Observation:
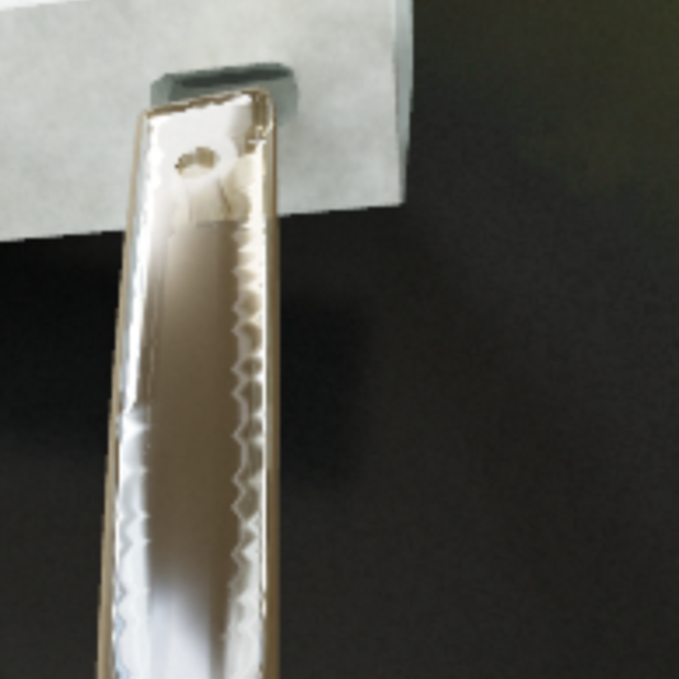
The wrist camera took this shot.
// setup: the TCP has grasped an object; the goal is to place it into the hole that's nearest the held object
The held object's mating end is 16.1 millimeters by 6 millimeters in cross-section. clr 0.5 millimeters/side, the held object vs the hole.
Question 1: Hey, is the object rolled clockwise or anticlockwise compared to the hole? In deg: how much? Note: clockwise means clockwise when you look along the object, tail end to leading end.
anticlockwise, 2°
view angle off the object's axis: 32°
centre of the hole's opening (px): x=224, y=100
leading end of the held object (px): x=206, y=112
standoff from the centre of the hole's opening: 2 mm

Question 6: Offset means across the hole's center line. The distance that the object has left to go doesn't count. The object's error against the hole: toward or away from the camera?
Away

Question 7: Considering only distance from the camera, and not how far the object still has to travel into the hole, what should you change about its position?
Move it closer to the camera

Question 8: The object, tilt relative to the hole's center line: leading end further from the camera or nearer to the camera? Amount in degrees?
nearer, 2°

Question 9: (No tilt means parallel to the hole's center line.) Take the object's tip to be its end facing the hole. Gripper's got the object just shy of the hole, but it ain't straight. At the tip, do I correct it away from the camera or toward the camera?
Away
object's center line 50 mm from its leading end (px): x=197, y=440
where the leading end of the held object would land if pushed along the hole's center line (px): x=208, y=103

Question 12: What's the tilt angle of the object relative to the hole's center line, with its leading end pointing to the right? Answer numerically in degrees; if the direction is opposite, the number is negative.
-7

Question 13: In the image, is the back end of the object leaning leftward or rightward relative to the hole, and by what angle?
Rightward, 7°
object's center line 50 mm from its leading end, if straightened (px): x=137, y=408
